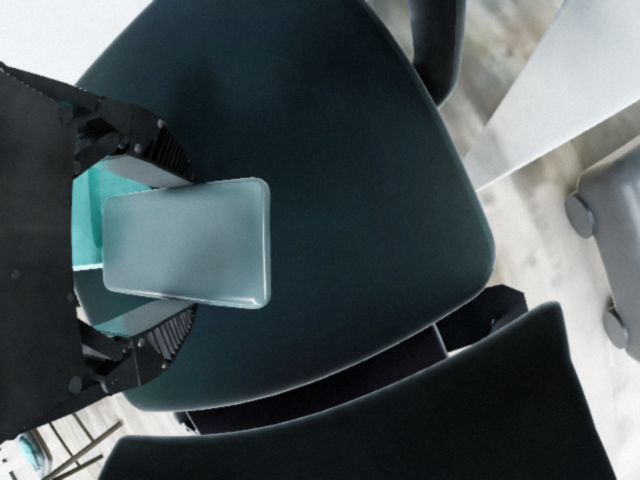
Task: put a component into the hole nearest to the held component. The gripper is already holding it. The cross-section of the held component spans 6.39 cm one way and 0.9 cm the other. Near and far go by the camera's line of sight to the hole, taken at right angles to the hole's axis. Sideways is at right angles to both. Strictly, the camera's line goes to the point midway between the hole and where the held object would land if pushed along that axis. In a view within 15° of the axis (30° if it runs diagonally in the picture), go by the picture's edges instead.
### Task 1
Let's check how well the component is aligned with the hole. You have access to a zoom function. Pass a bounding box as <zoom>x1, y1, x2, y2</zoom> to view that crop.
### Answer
<zoom>40, 50, 340, 350</zoom>
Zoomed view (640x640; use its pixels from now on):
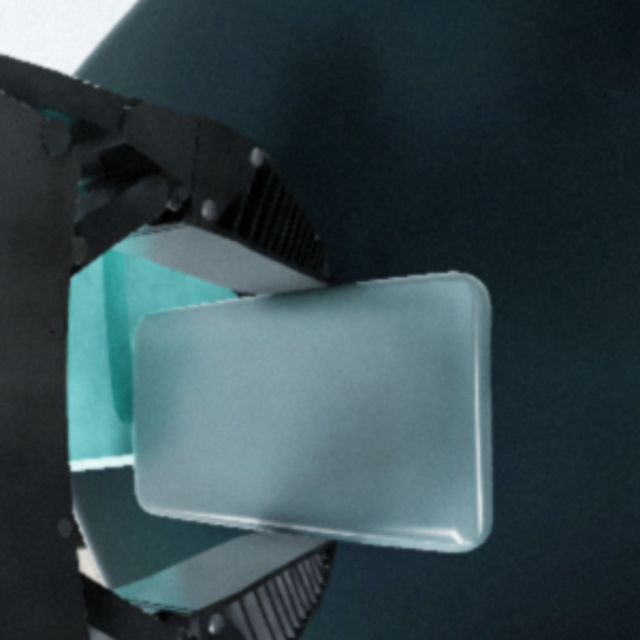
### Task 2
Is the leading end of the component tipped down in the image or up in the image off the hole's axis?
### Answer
Up
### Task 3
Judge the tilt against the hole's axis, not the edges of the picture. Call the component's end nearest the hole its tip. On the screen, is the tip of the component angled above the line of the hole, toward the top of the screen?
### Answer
Yes
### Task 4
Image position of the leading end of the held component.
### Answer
(137, 413)
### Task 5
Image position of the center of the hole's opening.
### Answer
(117, 328)
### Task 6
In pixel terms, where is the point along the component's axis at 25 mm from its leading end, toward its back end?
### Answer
(182, 413)
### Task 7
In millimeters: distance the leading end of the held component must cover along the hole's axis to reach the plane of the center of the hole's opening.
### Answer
8 mm
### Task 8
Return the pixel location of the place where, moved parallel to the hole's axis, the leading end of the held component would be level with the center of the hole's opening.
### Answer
(125, 417)
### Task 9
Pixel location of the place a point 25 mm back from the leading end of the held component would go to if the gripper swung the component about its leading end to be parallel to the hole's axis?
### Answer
(181, 396)
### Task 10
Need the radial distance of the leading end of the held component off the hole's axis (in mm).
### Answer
31
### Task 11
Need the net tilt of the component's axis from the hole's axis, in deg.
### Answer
12
